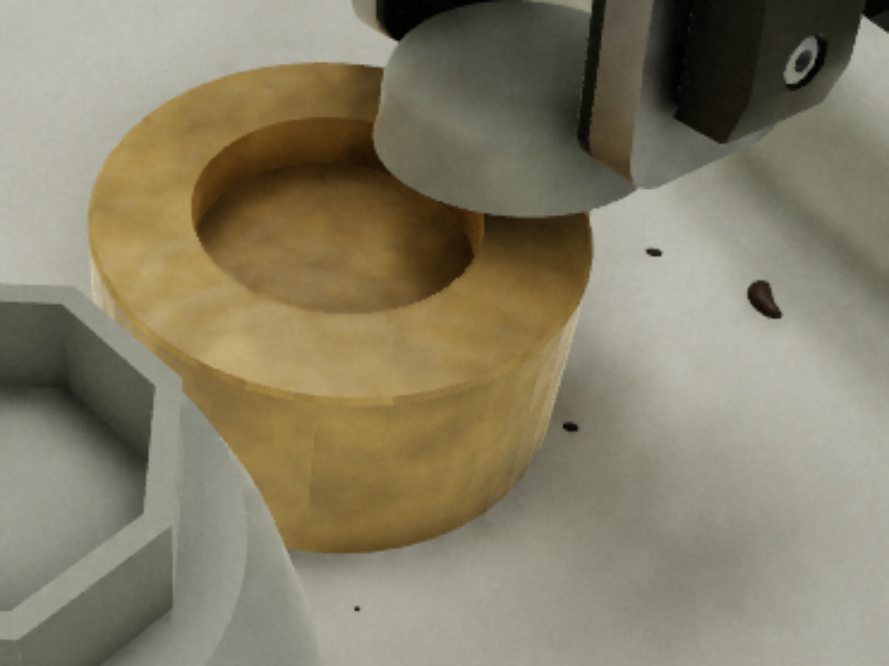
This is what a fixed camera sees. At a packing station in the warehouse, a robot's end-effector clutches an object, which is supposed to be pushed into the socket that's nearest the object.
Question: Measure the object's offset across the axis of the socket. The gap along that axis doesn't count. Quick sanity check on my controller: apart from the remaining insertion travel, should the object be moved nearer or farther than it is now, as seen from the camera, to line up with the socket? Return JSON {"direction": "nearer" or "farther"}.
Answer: {"direction": "nearer"}
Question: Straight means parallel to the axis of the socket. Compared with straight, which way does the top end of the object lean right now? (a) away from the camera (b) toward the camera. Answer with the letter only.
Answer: a
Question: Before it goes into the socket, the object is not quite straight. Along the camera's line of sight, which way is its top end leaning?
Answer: Away from the camera
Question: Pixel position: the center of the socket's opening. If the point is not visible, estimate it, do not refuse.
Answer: (335, 207)
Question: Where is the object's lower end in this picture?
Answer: (513, 136)
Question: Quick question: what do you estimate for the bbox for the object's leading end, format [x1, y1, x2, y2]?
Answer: [373, 67, 661, 216]
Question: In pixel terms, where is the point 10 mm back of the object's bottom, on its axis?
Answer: (521, 53)
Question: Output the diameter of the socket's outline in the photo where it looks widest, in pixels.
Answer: 293
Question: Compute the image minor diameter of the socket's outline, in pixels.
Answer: 195
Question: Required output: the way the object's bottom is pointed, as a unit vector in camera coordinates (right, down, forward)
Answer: [0.08, 0.81, 0.58]
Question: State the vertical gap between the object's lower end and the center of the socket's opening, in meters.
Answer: 0.0045
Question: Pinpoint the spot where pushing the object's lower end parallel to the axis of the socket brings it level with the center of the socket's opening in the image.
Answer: (507, 168)
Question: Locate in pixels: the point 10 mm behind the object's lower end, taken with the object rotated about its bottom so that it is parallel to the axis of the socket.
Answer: (529, 60)
